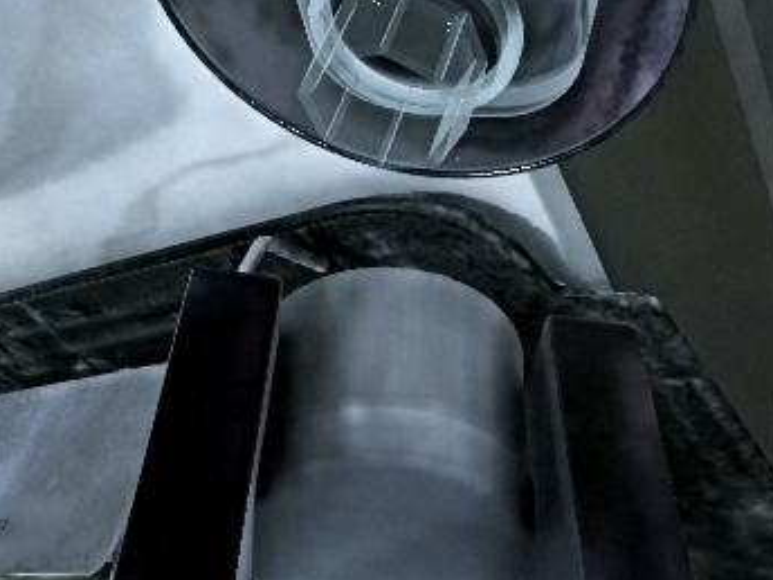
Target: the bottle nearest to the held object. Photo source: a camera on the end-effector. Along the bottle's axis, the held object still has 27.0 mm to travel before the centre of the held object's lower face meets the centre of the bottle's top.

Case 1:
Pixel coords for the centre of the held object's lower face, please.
(389, 356)
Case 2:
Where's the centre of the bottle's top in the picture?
(380, 110)
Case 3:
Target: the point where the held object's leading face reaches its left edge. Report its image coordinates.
(260, 330)
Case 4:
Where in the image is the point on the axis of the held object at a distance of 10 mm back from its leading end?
(386, 453)
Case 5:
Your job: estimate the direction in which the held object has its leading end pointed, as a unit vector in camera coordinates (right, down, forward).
[0.05, -0.65, 0.76]
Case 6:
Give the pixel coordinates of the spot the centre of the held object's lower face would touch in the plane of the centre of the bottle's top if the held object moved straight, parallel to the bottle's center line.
(459, 145)
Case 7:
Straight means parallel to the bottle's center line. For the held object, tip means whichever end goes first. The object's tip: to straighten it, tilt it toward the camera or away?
Toward, by 9°.
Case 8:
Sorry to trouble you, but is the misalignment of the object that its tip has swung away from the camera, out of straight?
Yes
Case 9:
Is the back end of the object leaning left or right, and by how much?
Right, 12°
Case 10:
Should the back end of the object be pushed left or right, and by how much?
Left, 12°
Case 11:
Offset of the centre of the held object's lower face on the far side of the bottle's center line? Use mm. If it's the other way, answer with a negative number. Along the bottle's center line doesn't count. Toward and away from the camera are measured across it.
+0.7
